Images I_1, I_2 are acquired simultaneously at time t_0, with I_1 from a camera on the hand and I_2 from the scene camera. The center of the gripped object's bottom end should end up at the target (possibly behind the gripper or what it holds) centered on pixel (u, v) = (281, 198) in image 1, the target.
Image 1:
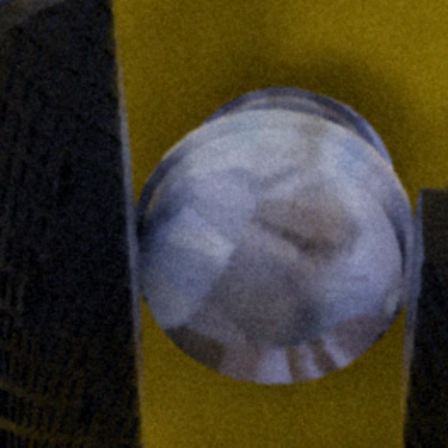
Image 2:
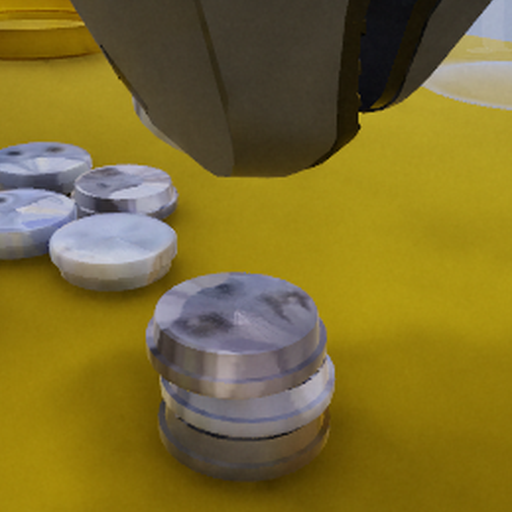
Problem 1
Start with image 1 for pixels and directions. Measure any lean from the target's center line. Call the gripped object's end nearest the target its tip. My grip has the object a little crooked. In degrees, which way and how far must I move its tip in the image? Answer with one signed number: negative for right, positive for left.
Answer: 2.5°
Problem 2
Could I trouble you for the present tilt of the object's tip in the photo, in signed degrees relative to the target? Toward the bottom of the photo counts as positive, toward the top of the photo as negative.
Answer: -15.1°
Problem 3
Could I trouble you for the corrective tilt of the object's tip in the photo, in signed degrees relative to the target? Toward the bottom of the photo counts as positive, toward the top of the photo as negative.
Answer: +15.1°
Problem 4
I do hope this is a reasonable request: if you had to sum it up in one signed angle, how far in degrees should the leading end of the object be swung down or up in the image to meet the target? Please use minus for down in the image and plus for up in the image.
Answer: -15.1°
